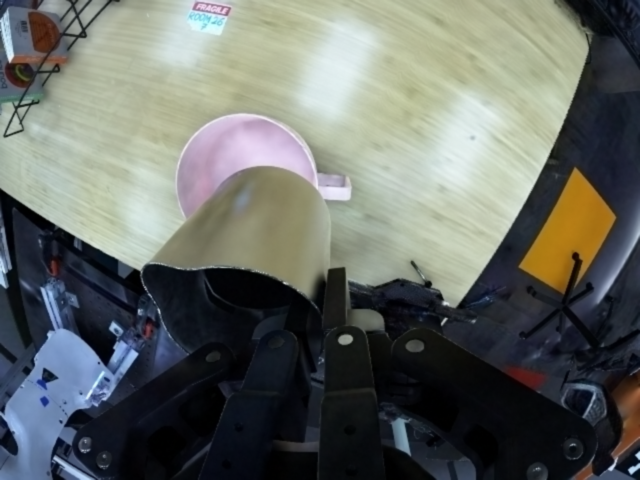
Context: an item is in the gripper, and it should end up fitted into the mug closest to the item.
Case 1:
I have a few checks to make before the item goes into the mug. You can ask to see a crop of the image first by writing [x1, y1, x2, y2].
[150, 20, 530, 400]
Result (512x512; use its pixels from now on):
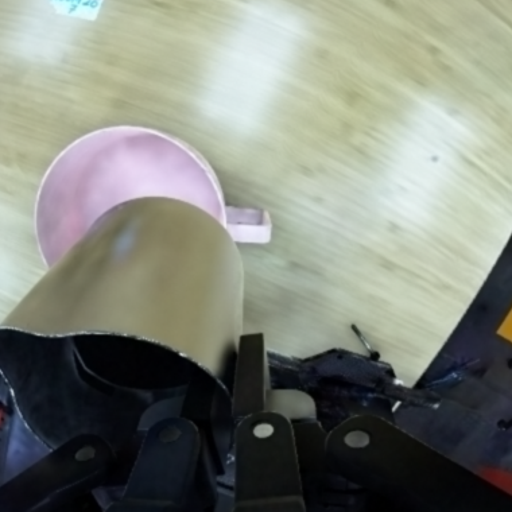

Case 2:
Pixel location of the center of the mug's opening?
(124,229)

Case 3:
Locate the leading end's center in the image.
(159,274)

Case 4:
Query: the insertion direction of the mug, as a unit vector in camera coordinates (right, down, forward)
[0.01, -0.42, 0.91]

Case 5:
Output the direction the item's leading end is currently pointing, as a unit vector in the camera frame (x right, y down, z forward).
[-0.01, -0.55, 0.84]

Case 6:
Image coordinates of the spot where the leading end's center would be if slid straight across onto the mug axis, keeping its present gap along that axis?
(89,264)

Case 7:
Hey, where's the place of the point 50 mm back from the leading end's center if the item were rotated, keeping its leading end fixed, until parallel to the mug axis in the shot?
(133,328)

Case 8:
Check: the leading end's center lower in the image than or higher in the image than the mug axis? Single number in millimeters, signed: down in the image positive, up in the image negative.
4.9

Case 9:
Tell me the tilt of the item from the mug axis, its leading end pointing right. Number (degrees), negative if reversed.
-1

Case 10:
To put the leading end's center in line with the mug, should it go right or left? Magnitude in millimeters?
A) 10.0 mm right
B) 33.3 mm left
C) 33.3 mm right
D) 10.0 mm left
B

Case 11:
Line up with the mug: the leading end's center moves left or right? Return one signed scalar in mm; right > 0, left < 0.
-33.3

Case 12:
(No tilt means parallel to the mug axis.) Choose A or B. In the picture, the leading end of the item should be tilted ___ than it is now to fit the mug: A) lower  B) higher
A

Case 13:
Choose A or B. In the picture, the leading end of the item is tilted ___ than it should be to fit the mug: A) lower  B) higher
B
